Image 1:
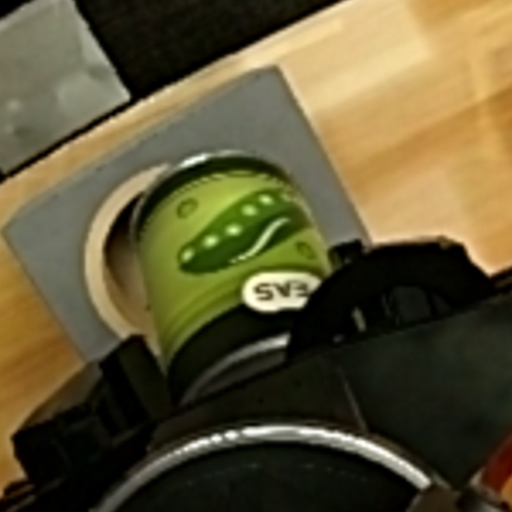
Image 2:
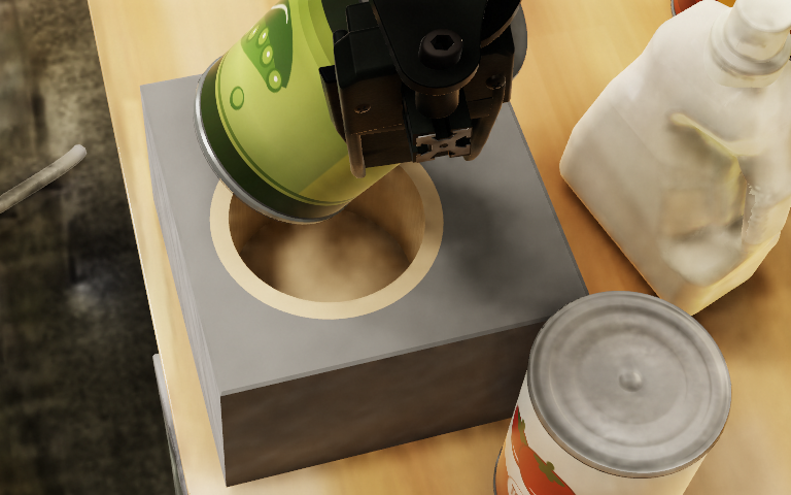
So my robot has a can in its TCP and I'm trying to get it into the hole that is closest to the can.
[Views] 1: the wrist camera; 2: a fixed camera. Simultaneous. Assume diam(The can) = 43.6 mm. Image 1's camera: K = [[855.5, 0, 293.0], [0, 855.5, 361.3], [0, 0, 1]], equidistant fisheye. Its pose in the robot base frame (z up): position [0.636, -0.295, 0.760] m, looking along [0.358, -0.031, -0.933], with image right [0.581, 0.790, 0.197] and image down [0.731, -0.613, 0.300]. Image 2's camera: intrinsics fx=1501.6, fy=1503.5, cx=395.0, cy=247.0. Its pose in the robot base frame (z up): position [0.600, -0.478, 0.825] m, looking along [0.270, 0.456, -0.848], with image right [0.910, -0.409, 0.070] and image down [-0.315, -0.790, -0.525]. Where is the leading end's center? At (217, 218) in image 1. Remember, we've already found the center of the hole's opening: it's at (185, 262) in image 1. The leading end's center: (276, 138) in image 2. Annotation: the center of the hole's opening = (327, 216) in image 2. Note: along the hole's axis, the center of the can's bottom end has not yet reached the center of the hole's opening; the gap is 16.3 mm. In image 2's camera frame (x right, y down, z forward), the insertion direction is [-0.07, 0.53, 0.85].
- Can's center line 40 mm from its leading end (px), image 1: (257, 336)
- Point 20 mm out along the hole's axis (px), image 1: (191, 278)
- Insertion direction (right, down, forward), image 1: [-0.20, -0.30, 0.93]
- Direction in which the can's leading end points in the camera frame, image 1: [-0.28, -0.75, 0.60]
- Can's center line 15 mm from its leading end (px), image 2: (313, 105)
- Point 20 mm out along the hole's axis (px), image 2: (330, 167)
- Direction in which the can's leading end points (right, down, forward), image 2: [-0.60, 0.42, 0.68]
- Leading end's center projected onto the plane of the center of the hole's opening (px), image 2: (276, 179)
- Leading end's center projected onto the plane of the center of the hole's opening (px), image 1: (210, 210)

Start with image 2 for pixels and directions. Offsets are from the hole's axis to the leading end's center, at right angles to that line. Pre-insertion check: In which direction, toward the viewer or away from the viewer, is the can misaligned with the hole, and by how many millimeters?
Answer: Away from the viewer, 10.0 mm

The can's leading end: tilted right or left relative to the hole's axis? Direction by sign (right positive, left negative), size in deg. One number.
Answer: -33

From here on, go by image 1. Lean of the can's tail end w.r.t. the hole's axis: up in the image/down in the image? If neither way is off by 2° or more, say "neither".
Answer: Down
